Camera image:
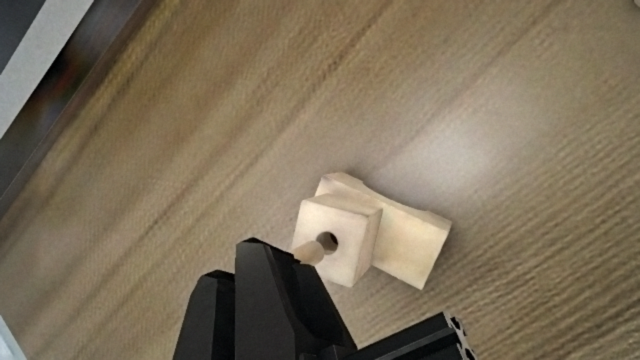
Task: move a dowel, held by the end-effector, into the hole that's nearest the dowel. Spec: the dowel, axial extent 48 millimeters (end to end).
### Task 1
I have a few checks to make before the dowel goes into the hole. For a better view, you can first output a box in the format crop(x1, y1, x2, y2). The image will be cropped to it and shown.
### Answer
crop(260, 210, 360, 310)
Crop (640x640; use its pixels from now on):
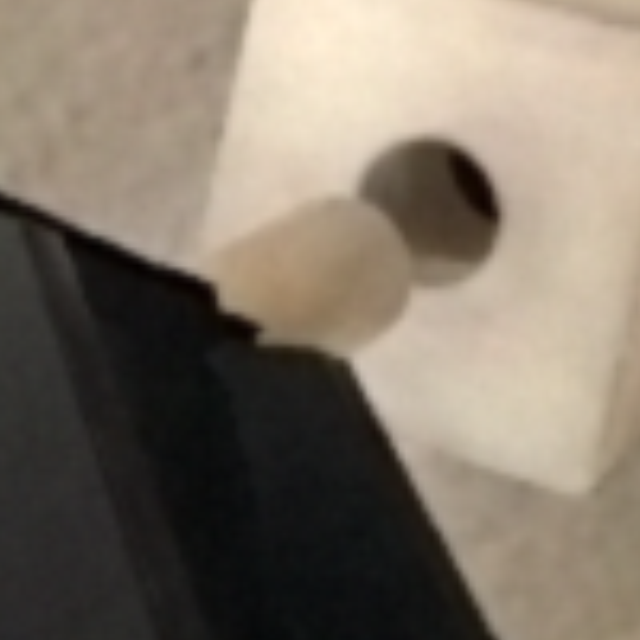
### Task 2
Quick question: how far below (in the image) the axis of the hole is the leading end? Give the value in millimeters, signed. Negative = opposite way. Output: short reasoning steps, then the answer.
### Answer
Leading end at (343, 268), hole at (425, 214)
Gap along the axis ≈ 8.4 mm
Pushed straight in, it lands at (391, 238)
Its miss has a component of 26.5 px toward the bottom of the picture
Scale that way ≈ 15.54 px/mm
Offset = 26.5 / 15.54 = 1.7 mm
Answer: +1.7
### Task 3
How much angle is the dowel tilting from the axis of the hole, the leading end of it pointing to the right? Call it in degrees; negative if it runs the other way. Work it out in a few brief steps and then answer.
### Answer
Leading end at (343, 268)
10 mm back along its center line: (278, 308)
If it were straight, that would be at (280, 308)
The difference has a component of 1.1 px to the left
At about 16.21 px/mm, that's 1.1 / 16.21 = 0.1 mm
Its rear end leans asin(0.1 / 10) = 1° that way, so its leading end points to the right
Answer: +1
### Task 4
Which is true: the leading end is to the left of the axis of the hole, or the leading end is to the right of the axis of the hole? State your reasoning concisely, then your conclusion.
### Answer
Leading end at (343, 268), hole at (425, 214)
Gap along the axis ≈ 8.4 mm
Pushed straight in, it lands at (391, 238)
Its miss has a component of 34.0 px to the left
Scale that way ≈ 14.87 px/mm
Offset = 34.0 / 14.87 = 2.3 mm
Answer: Left
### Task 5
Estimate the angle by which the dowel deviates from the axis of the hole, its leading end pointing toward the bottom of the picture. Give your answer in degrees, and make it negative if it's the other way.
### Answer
0
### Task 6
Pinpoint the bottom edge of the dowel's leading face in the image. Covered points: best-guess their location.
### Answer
(343, 343)
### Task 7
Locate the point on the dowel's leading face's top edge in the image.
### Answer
(343, 192)
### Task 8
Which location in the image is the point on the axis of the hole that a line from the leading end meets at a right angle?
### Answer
(378, 243)
